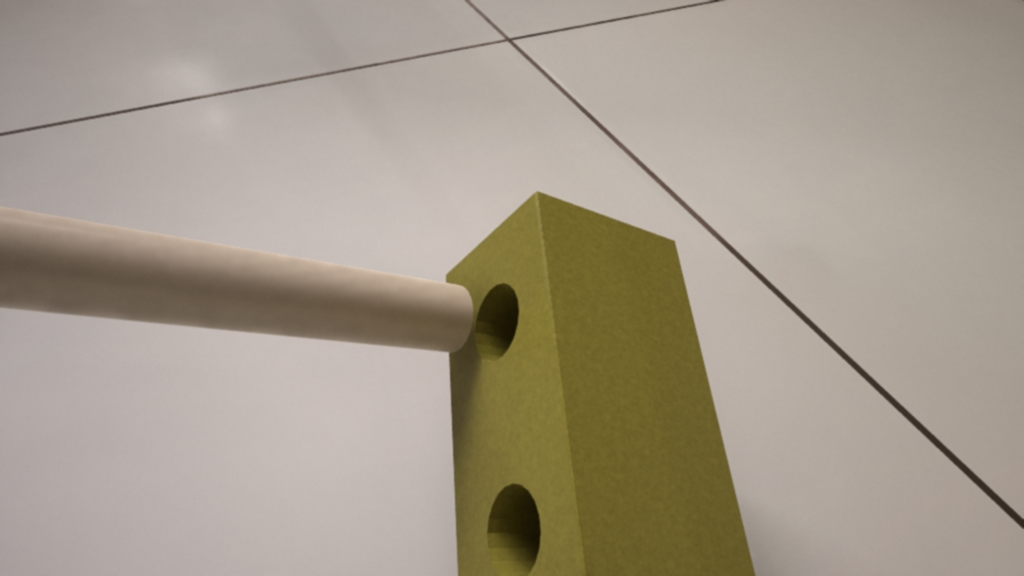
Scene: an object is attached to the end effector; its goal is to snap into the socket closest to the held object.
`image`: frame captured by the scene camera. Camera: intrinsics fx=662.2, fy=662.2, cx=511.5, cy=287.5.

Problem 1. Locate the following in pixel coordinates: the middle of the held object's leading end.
(454, 318)
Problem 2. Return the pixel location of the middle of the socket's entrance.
(495, 322)
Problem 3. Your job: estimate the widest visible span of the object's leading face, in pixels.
67
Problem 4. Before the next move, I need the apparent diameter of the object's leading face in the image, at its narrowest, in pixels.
35
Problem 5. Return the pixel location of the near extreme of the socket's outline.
(517, 326)
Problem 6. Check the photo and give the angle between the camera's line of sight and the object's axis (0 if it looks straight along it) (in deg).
58
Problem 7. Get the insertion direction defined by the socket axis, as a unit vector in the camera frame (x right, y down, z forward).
[0.82, 0.21, 0.53]
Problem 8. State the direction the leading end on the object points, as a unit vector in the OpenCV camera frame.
[0.79, 0.14, 0.59]
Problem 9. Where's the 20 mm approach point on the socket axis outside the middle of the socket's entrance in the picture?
(414, 304)
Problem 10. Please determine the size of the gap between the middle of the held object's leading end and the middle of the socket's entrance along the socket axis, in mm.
4.5
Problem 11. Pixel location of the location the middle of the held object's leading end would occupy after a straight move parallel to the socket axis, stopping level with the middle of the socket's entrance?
(470, 322)
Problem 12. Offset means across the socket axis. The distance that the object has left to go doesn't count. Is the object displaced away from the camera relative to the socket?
Yes
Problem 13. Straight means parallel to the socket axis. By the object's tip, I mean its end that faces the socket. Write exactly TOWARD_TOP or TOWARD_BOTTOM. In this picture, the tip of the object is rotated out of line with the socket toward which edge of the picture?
TOWARD_TOP
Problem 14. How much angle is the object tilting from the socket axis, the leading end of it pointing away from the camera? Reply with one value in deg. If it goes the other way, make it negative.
4
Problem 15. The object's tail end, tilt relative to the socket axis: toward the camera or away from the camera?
Toward
